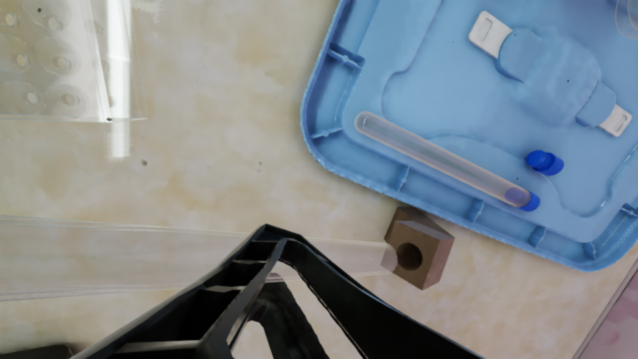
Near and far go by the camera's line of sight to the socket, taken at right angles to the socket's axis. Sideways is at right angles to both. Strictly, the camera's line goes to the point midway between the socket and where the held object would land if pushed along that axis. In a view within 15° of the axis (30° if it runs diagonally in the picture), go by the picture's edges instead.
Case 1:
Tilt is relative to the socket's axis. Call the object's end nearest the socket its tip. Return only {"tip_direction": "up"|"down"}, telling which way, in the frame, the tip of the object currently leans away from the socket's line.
{"tip_direction": "down"}
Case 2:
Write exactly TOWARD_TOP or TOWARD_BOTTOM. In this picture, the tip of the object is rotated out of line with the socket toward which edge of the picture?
TOWARD_BOTTOM
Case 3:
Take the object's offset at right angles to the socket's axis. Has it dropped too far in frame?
No
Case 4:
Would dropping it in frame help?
Yes
